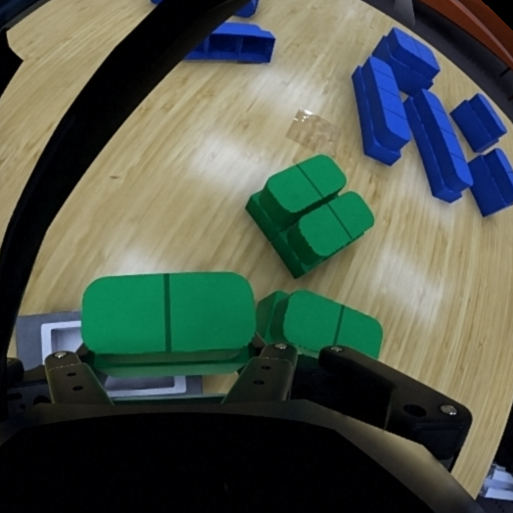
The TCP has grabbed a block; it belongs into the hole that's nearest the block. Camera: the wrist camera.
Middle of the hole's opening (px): [110, 357]
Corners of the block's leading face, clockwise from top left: [112, 319], [230, 314], [234, 373], [111, 377]
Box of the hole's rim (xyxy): [50, 319, 175, 393]
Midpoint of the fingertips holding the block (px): [170, 347]
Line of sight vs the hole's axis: 12°

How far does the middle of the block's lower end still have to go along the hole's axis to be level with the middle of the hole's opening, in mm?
Can't tell exactly from nearly end-on: about 2 to 20 mm. A look from the side would settle it.
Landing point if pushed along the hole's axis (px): [171, 346]

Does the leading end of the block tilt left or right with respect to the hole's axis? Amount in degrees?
1° right

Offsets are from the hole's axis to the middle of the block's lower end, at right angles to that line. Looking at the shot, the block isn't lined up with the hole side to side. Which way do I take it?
Left

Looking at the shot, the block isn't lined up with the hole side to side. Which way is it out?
Right

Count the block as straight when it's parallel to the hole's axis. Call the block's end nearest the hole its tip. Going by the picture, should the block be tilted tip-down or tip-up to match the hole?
tip-up

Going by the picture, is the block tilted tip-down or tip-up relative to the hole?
tip-down

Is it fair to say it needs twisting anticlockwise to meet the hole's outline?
Yes

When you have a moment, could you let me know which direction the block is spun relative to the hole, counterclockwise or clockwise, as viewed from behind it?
Clockwise

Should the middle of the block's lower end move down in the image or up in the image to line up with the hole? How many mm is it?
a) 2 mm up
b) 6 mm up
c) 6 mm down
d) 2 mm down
c

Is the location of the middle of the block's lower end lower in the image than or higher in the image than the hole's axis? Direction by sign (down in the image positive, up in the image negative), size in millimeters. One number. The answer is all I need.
-6
